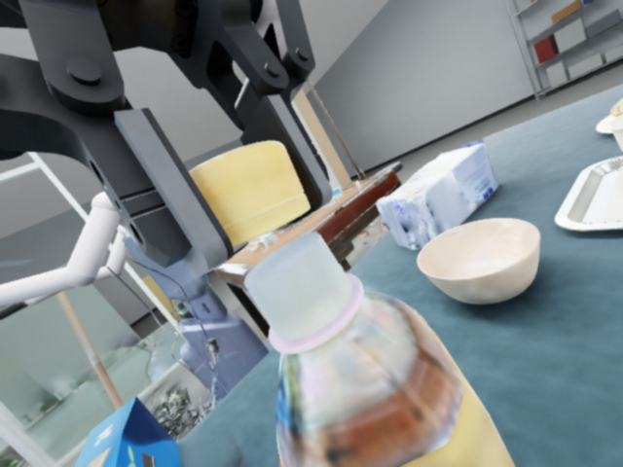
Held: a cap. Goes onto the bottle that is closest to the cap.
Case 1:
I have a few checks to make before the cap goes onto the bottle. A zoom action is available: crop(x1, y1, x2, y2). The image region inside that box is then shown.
crop(180, 150, 350, 320)
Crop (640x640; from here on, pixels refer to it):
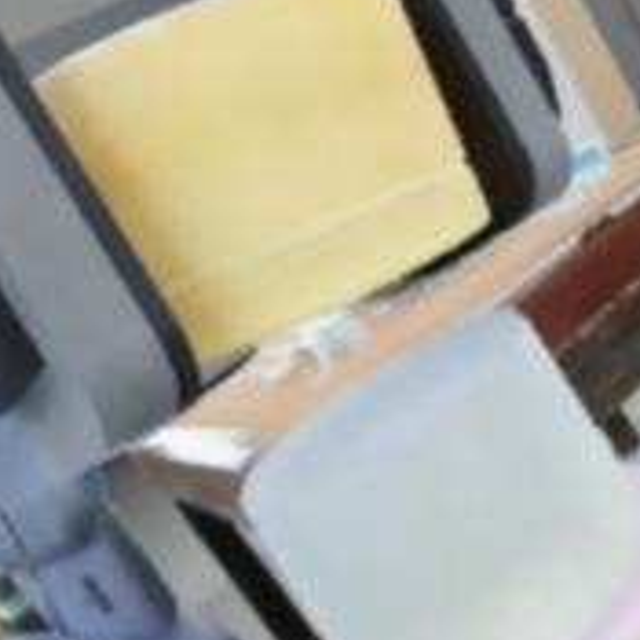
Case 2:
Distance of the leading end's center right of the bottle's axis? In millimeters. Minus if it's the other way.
-0.2
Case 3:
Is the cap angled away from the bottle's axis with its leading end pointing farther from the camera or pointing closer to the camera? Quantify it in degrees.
closer, 1 degree
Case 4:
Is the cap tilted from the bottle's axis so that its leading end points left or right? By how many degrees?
left, 8 degrees
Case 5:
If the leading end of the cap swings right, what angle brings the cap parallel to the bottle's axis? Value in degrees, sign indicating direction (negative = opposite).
8
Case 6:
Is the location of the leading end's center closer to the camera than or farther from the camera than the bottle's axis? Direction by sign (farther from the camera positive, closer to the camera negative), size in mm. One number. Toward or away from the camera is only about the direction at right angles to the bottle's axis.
2.7
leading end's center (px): (311, 296)
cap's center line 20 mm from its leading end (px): (201, 63)
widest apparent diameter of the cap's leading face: 408 px
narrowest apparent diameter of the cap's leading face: 34 px
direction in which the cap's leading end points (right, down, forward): [0.39, 0.90, 0.18]
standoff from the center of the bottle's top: 9.9 mm
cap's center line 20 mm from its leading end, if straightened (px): (167, 79)
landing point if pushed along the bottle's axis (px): (376, 395)
